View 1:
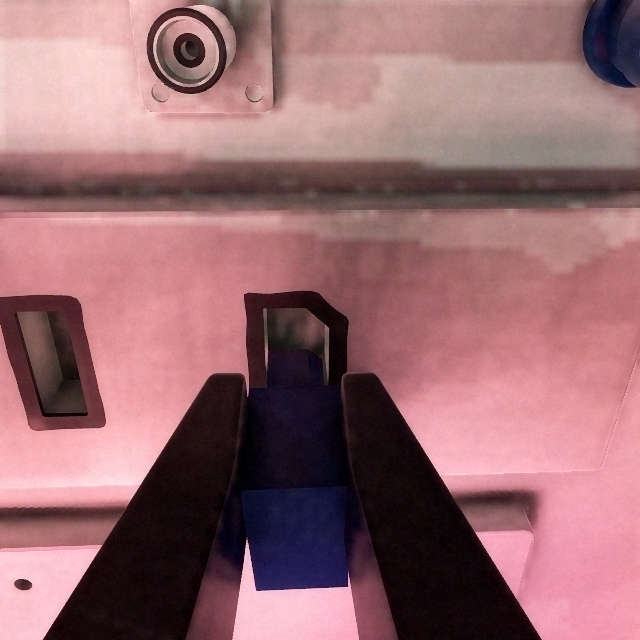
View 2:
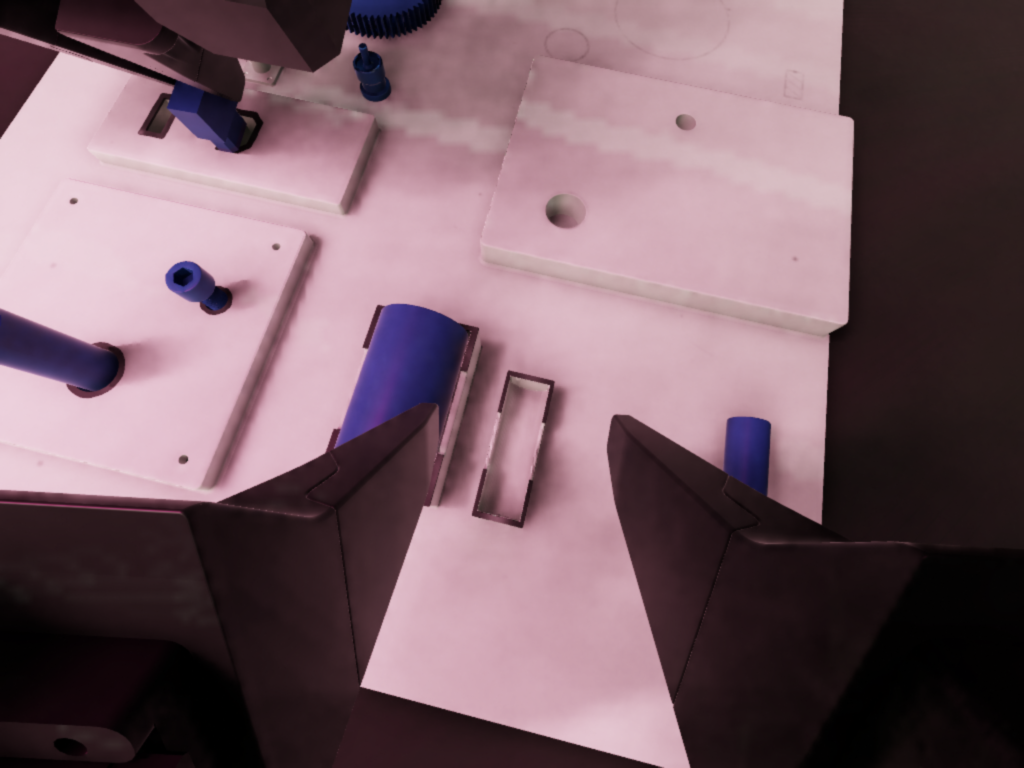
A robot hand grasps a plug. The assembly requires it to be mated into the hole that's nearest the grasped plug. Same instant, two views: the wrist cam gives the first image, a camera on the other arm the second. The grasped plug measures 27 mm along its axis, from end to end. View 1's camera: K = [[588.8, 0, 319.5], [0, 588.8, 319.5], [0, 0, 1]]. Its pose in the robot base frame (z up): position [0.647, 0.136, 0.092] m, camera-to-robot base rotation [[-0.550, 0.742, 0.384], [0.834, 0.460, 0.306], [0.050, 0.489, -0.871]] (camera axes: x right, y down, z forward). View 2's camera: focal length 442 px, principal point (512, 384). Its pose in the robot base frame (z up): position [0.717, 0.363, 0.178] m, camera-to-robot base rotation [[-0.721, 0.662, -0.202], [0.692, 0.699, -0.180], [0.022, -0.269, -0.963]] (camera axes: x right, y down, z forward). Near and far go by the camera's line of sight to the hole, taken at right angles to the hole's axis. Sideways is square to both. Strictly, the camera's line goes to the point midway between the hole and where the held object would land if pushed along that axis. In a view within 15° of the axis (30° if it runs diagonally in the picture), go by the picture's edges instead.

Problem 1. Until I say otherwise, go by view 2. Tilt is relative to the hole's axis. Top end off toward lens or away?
toward

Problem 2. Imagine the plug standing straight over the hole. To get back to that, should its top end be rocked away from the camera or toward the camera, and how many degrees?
Away from the camera, 4.3 degrees.

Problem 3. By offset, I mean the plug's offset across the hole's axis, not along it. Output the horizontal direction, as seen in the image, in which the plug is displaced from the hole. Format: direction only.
left

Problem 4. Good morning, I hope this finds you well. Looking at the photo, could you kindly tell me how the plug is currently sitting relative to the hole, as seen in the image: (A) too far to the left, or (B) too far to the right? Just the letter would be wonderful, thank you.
A

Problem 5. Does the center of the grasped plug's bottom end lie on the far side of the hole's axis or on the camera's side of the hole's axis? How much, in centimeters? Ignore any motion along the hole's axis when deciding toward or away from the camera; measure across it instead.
0.3 cm to the camera's side

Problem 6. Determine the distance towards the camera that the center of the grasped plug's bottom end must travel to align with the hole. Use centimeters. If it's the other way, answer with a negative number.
-0.3

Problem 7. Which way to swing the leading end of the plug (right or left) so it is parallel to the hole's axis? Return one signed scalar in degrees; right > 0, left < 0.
-6.2
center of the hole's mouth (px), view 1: (297, 360)
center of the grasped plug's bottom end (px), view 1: (297, 390)
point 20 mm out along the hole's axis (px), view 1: (299, 446)
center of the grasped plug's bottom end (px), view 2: (234, 135)
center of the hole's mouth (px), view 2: (241, 131)
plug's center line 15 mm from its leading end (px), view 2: (210, 109)
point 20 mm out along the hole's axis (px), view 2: (212, 91)
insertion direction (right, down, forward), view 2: [-0.02, 0.27, 0.96]
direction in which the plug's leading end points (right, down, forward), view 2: [0.02, 0.15, 0.99]
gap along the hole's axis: 0.2 cm
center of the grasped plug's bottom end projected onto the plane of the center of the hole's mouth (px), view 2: (237, 139)
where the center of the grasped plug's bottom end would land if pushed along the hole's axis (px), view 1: (297, 382)

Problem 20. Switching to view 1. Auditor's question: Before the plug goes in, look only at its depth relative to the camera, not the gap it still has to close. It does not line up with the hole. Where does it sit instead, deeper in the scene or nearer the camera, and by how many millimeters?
Deeper in the scene, 4 mm
